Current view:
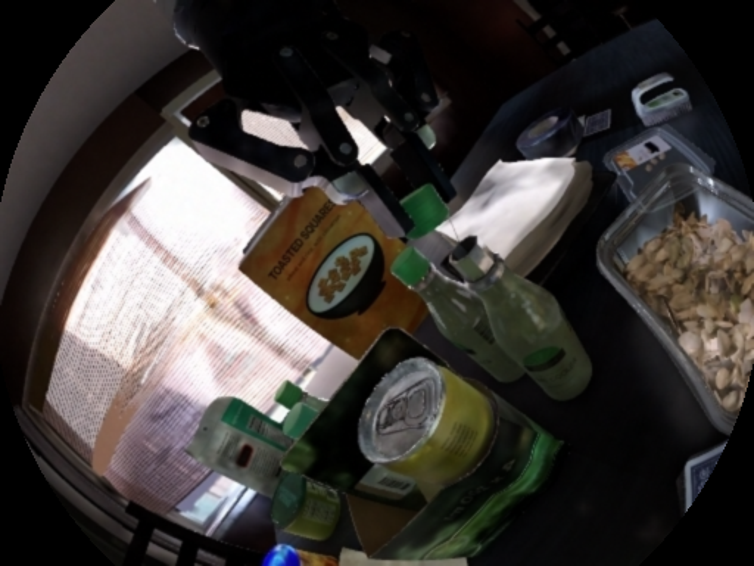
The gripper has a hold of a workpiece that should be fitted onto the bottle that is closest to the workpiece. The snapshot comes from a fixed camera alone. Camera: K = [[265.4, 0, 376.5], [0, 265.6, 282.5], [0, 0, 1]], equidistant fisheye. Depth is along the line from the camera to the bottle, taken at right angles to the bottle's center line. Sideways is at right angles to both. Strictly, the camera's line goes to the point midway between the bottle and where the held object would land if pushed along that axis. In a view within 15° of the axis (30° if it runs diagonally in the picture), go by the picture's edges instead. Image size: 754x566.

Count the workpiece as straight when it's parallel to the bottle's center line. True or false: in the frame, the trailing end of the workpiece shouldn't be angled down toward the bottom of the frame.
False
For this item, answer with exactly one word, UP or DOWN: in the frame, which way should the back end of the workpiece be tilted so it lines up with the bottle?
DOWN
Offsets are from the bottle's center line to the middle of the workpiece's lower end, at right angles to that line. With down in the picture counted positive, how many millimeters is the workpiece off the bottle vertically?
4.2 mm
